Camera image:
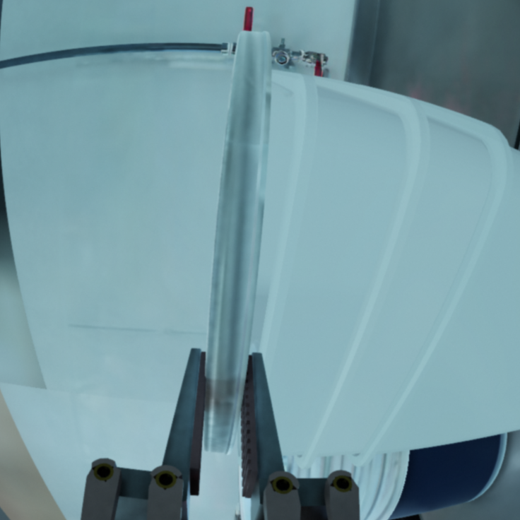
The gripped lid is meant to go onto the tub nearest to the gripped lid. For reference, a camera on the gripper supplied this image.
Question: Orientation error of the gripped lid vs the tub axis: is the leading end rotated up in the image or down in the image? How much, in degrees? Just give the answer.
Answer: 0°
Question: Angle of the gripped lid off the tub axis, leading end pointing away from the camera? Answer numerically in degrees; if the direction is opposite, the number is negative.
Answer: 0
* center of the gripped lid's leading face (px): x=241, y=242
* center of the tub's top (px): x=250, y=241
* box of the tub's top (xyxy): [236, 68, 307, 479]
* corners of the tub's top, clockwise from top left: x=260, y=68, x=307, y=78, x=237, y=479, x=236, y=285
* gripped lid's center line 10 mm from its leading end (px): x=227, y=241
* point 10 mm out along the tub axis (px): x=236, y=240
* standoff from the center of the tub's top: 7 mm
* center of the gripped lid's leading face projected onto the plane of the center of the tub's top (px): x=250, y=243
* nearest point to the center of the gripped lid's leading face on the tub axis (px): x=241, y=240
